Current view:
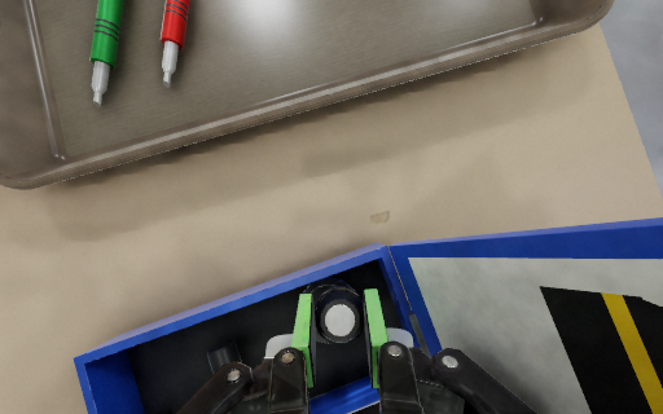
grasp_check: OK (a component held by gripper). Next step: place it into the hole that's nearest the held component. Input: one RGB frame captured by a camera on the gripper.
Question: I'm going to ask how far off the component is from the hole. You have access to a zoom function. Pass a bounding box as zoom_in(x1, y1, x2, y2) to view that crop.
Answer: zoom_in(270, 250, 420, 400)
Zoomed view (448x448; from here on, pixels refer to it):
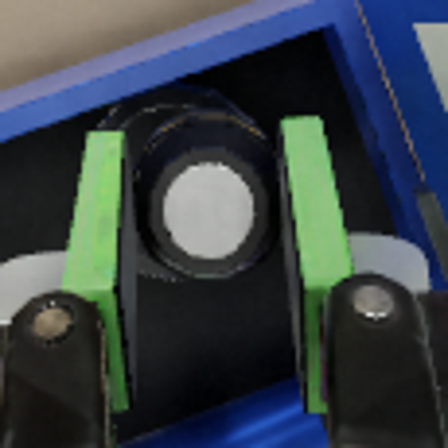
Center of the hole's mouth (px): (175, 183)
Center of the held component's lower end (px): (208, 181)
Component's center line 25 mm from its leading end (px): (208, 211)
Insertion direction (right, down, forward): [0.03, 0.07, 1.00]
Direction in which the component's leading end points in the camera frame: [0.03, 0.17, 0.98]
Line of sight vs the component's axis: 11°
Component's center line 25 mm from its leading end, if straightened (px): (208, 227)
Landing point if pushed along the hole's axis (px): (208, 173)
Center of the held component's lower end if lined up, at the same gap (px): (174, 191)
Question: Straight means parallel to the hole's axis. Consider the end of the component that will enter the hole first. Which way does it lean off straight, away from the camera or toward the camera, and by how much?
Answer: Away from the camera, 6°
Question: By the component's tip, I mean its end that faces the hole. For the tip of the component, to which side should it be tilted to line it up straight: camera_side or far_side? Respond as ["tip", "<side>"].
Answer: ["tip", "camera_side"]
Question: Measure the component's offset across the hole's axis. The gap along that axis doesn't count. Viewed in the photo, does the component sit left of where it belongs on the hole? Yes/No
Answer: No
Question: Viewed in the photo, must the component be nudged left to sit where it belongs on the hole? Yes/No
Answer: Yes
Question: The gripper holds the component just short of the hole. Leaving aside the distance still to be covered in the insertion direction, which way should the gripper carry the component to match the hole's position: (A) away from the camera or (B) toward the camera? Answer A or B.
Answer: A
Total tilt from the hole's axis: 6°
